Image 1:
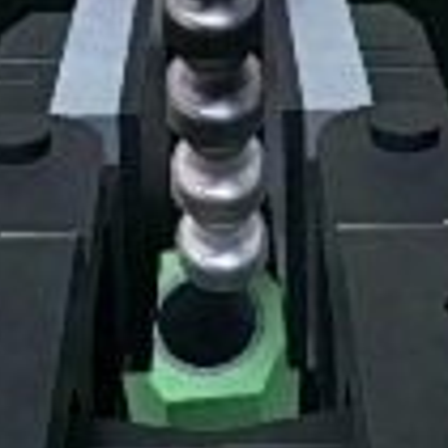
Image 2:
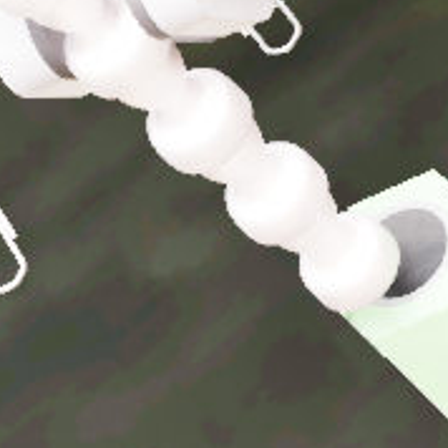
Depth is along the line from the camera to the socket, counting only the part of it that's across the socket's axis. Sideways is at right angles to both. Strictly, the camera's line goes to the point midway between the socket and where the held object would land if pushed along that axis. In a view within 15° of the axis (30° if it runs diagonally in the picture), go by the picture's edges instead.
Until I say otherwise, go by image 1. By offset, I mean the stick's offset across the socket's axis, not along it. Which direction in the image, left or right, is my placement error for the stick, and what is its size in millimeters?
Right, 2.5 mm

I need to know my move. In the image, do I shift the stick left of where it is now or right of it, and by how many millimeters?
Left of it, 2.5 mm

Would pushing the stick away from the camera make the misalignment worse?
Yes

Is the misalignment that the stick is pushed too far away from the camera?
Yes

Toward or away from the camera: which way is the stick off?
Away from the camera
